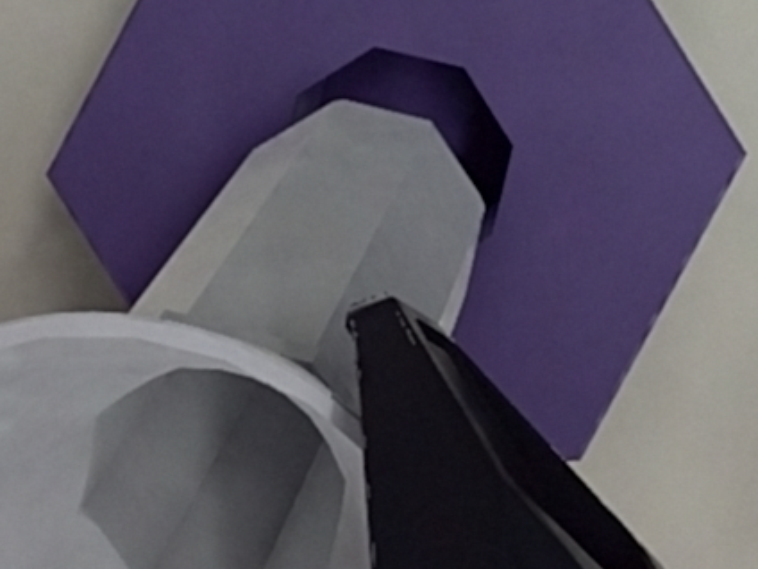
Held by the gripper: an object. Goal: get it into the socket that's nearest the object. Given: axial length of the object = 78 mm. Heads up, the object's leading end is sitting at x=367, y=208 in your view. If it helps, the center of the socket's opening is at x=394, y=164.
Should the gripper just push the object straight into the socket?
Not yet. Tilt the object's back end 5° right and 11° up in the image, pivoting on its leading end. Shift the object 1 mm right and 2 mm up in the image. Then guide it straight in.
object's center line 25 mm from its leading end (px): x=312, y=309
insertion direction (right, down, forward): [0.02, -0.05, 1.00]
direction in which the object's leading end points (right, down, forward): [0.11, -0.24, 0.96]

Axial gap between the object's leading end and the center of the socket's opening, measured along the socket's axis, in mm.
Can't tell exactly when looking along the axis: about 0 to 21 mm. A side view would help.
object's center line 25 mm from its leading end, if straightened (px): x=337, y=252
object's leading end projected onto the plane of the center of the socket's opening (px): x=384, y=183
